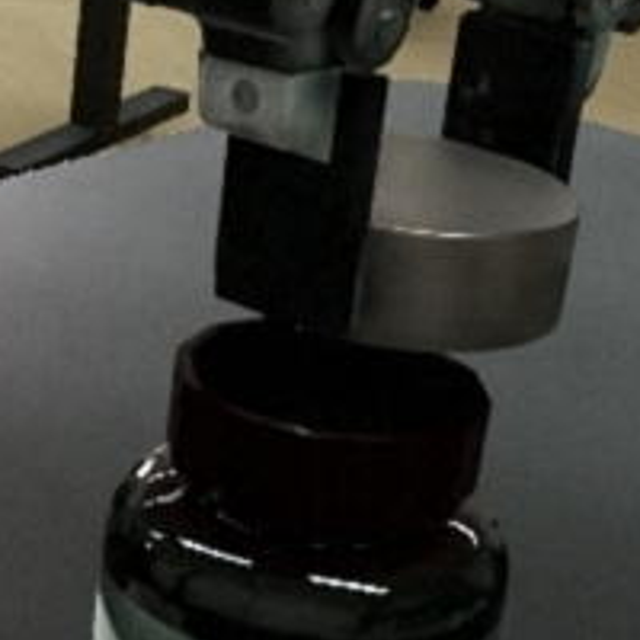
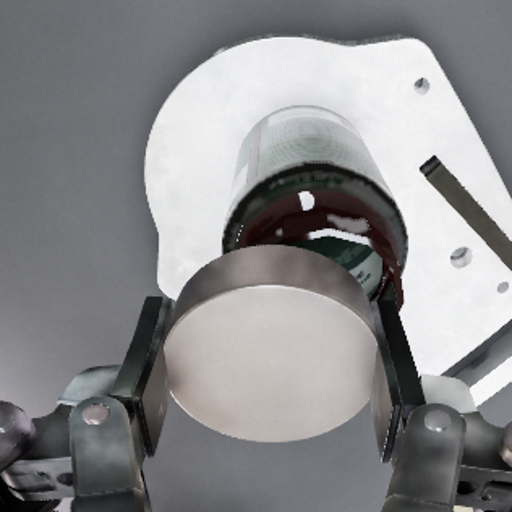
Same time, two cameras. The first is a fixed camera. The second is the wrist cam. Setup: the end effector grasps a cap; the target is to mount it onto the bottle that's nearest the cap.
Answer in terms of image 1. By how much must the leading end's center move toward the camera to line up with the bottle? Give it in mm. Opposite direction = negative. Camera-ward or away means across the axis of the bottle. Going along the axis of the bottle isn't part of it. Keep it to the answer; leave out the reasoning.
13.2
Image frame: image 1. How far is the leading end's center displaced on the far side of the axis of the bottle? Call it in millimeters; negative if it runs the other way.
13.2
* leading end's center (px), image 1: [386, 287]
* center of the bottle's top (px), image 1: [334, 374]
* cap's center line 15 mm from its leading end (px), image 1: [401, 195]
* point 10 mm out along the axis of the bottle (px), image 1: [343, 313]
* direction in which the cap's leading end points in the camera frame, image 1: [-0.13, 0.91, 0.38]
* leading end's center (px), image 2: [272, 330]
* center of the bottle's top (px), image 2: [322, 302]
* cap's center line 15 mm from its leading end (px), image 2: [272, 367]
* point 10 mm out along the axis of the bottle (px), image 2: [325, 323]
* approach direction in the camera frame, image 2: [0.02, -0.29, 0.96]
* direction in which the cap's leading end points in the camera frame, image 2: [0.03, -0.29, 0.96]
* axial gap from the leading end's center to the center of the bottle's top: 10.5 mm
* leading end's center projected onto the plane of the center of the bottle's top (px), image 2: [272, 308]
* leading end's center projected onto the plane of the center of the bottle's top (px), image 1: [377, 349]
